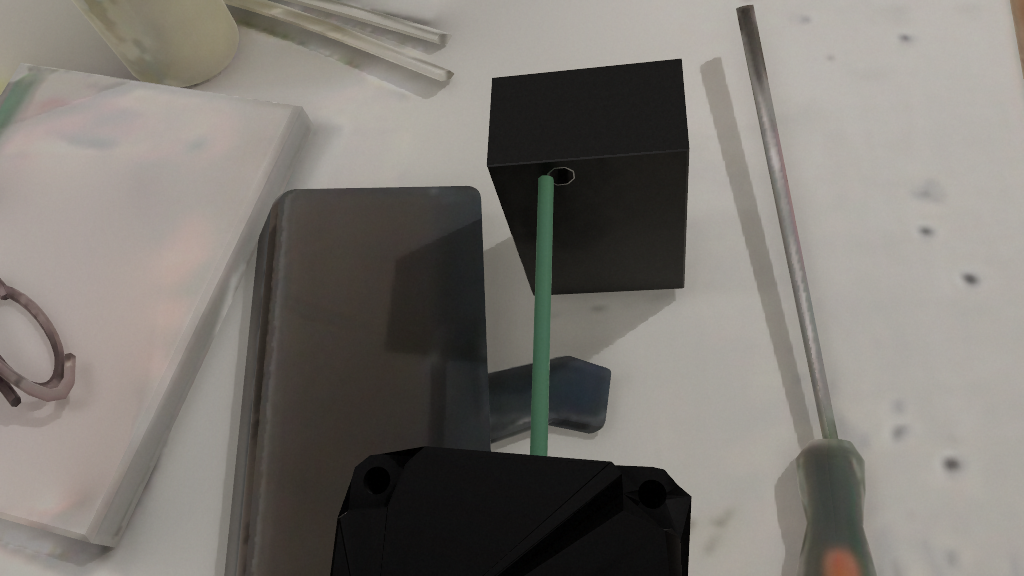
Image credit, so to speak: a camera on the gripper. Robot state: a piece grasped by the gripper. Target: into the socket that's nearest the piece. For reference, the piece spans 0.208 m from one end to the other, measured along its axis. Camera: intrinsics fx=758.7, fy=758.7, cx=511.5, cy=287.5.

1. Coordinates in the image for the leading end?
(546, 179)

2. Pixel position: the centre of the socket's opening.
(561, 176)

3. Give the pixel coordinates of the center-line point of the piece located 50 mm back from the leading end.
(541, 341)

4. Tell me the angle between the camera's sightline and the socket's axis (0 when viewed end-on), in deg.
55 degrees

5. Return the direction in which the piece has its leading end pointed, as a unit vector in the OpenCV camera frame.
[0.04, -0.93, 0.36]

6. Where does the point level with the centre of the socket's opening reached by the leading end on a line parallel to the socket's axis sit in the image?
(546, 172)

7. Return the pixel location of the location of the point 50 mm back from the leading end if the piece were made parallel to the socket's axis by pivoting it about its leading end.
(543, 335)

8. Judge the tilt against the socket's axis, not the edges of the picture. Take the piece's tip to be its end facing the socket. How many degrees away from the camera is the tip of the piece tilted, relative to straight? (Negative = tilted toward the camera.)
-5°

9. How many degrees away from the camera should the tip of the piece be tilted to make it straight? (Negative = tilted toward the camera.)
5°

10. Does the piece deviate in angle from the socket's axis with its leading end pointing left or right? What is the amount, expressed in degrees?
Right, 1 degree

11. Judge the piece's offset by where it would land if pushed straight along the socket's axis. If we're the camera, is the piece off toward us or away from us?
toward us

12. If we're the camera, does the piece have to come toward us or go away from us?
away from us

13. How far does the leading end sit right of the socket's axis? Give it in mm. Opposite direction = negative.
-4

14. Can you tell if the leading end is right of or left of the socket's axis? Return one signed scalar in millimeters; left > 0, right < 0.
4
